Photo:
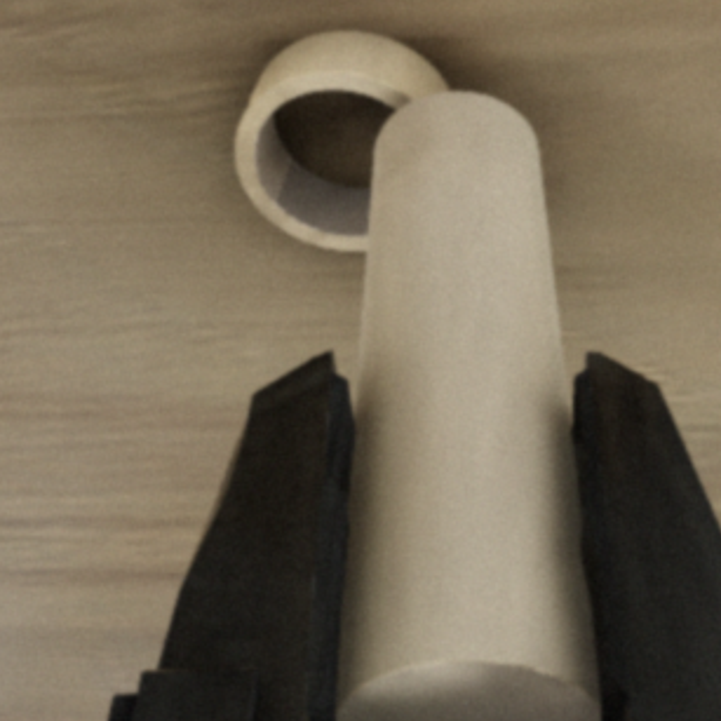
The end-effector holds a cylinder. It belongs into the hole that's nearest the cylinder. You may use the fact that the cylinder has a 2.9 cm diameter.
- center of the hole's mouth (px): x=342, y=165
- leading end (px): x=456, y=155
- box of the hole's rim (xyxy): [255, 90, 429, 235]
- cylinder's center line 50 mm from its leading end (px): x=461, y=401
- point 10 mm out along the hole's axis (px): x=332, y=200
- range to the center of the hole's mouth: 20.1 cm
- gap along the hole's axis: 2.5 mm
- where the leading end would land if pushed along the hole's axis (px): x=457, y=146
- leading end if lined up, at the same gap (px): x=339, y=174

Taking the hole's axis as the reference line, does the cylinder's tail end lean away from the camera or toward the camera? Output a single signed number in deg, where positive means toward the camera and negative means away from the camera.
-4

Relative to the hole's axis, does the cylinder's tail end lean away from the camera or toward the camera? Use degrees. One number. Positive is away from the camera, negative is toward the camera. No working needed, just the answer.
4

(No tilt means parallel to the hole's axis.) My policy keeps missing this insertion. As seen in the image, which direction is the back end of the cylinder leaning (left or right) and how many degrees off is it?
Right, 6 degrees

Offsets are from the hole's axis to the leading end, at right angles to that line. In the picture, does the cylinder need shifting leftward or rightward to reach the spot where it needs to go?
It needs shifting leftward.

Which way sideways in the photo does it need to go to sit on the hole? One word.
left

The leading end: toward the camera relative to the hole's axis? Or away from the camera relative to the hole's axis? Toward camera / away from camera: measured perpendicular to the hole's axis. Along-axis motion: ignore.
toward

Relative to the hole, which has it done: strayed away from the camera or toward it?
toward
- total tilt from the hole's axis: 7°
